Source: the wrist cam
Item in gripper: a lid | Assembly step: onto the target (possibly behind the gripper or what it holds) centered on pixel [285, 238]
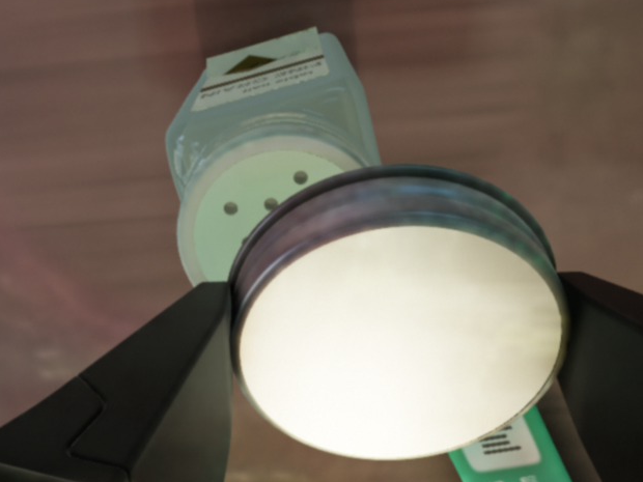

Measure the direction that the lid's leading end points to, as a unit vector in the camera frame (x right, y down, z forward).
[0.03, -0.56, 0.83]

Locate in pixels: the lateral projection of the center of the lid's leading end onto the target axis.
[286, 323]

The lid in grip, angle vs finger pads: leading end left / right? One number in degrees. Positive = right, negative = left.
1

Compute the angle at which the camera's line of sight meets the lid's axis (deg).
42

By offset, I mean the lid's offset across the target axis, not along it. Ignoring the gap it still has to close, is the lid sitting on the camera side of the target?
Yes

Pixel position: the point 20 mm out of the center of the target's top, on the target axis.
[286, 286]

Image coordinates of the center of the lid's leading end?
[387, 300]

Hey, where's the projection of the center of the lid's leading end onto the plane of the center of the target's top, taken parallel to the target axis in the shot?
[365, 219]

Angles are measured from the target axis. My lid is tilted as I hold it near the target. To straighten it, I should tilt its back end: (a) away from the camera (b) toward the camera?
b
